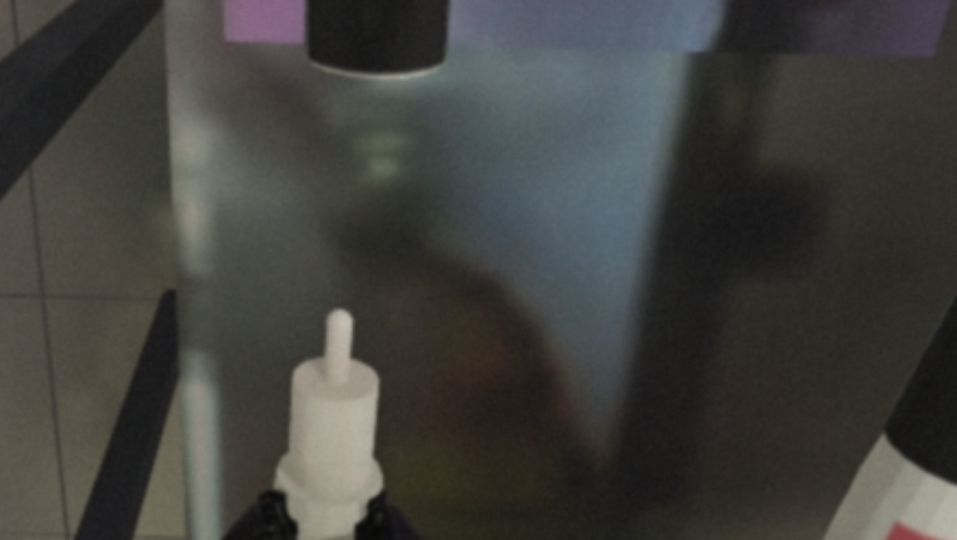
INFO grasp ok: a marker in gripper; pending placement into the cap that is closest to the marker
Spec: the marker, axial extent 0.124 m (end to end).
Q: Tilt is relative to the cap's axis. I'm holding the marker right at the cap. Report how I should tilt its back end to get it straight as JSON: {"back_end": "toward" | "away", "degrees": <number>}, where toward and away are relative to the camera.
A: {"back_end": "away", "degrees": 2}
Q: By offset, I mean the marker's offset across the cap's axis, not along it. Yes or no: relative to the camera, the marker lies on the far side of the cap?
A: Yes
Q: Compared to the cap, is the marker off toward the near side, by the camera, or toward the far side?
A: Toward the far side, 1.8 mm.
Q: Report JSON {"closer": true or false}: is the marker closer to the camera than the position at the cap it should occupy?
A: {"closer": false}
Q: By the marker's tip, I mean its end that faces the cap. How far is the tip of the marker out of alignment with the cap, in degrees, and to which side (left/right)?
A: 2 degrees, right
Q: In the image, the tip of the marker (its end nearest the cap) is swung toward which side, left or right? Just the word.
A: right
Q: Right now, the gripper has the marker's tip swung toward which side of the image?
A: Right
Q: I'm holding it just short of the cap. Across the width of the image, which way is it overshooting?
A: To the left.
